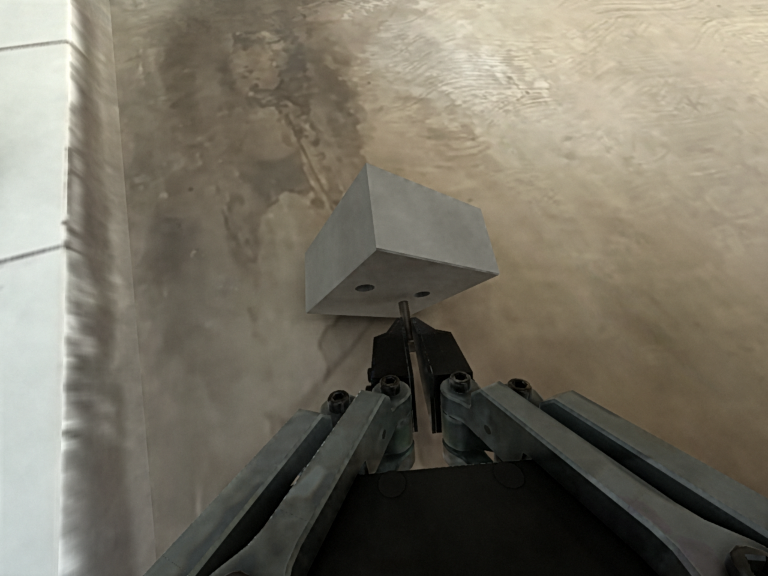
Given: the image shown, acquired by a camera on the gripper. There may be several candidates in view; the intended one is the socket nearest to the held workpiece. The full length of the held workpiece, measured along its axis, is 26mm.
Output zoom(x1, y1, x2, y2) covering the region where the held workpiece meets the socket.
zoom(360, 270, 460, 370)
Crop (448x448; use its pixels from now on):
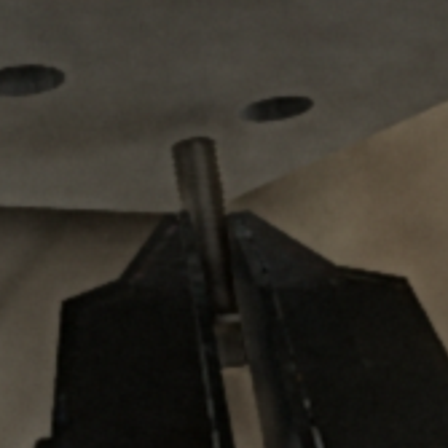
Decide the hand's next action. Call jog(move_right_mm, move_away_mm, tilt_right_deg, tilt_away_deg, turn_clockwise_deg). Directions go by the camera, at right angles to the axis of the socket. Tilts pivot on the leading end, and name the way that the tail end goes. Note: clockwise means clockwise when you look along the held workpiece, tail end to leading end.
jog(10.2, 2.5, 0, -1, 0)
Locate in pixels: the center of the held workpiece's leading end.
(193, 143)
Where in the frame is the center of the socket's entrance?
(275, 109)
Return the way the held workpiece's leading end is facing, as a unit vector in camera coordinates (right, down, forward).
[-0.12, -0.93, 0.34]
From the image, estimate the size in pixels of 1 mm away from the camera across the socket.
2.6
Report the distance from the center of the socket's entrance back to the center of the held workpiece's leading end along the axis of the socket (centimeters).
0.33 cm
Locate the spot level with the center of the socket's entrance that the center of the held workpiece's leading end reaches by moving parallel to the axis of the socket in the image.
(189, 116)
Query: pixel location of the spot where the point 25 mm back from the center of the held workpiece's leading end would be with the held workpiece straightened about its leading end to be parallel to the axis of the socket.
(225, 358)
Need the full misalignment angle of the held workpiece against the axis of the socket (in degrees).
1°
